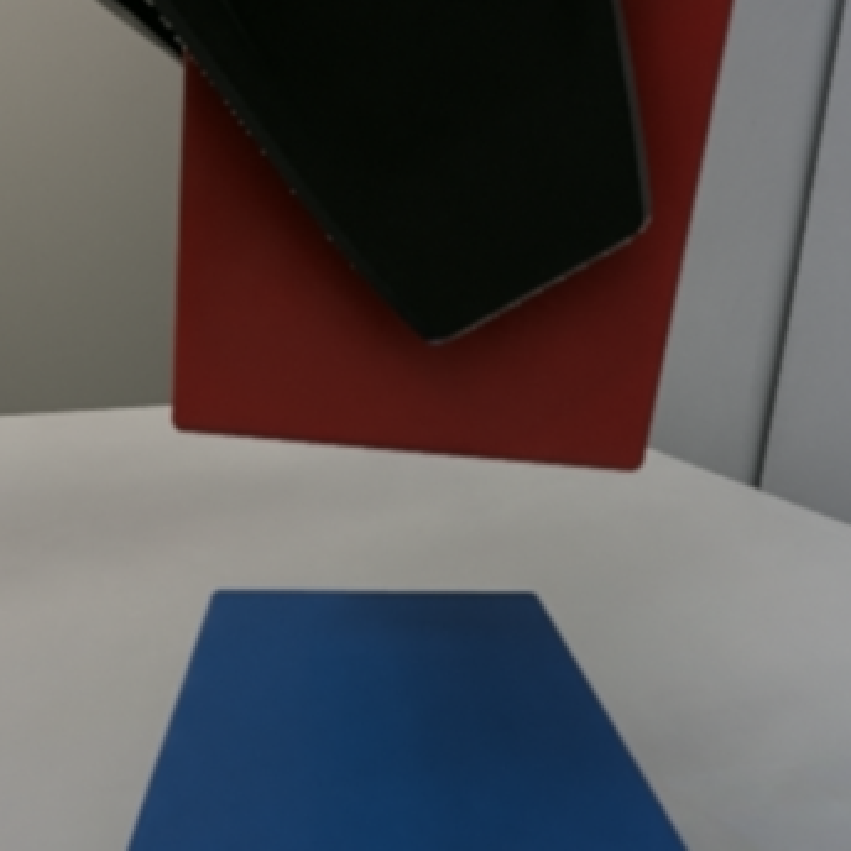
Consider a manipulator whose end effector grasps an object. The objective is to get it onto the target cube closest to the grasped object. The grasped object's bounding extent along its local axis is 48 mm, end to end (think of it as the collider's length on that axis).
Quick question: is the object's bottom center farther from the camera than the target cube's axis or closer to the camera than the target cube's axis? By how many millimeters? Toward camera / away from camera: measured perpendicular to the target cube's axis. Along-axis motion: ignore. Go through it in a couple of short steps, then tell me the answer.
Bottom at (390, 402), target cube at (389, 693)
Gap along the axis ≈ 29.2 mm
Pushed straight on, it lands at (383, 604)
Its miss has a component of 87.9 px farther from the camera
Scale that way ≈ 4.56 px/mm
Offset = 87.9 / 4.56 = 19.3 mm
So: Farther, 19.3 mm
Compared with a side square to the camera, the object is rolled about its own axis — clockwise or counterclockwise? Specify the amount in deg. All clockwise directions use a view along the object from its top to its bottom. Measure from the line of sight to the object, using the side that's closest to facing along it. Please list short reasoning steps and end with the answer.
Across its bottom, its midline runs from (214, 387) to (566, 418)
Square to the camera, that would run from (218, 384) to (570, 421)
So it's rolled about 5° counterclockwise
So: Counterclockwise, 5°
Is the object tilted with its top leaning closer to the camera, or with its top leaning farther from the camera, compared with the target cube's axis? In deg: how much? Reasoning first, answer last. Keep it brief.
If it were straight, the object would be seen about 77° from end-on
It's seen about 78° from end-on
Its top leans 78 - 77 = 1° farther from the camera, so its bottom points closer to the camera
So: Farther, 1°
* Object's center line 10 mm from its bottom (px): (399, 326)
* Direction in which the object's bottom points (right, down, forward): [-0.09, 0.97, 0.22]
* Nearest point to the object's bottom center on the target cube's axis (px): (399, 446)
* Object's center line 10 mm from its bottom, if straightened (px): (393, 325)
